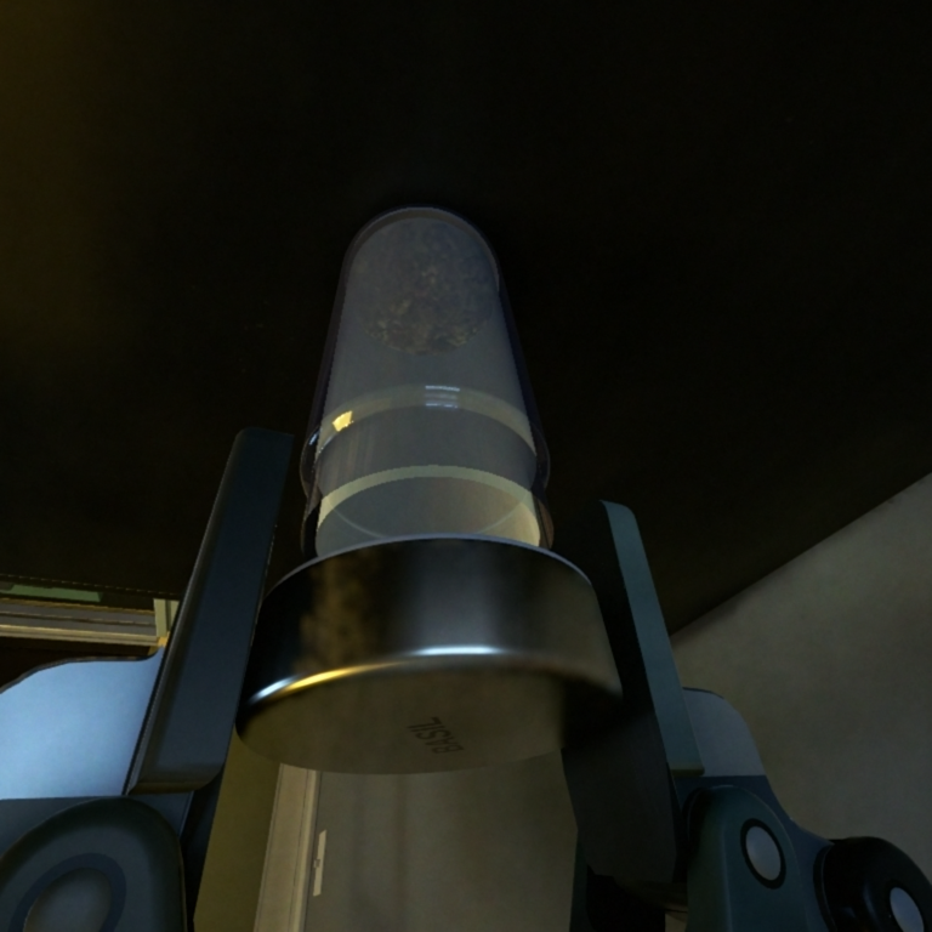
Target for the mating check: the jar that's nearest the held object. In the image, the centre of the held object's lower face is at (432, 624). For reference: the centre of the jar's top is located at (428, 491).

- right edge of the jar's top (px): (547, 487)
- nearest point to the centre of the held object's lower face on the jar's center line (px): (432, 631)
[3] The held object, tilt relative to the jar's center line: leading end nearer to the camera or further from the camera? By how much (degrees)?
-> nearer, 1°
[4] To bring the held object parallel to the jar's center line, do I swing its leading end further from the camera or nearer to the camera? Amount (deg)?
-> further, 1°
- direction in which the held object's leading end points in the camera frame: [-0.08, -0.74, 0.67]
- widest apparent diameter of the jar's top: 244 px
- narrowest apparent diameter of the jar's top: 158 px
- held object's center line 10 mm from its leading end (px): (434, 701)
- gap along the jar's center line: 25.6 mm
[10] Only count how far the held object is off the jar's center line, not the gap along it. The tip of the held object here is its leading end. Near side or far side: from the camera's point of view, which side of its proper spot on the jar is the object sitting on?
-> Near side
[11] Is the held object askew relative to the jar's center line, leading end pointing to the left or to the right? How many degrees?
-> 0°
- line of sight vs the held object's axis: 66°
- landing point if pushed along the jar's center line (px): (428, 482)
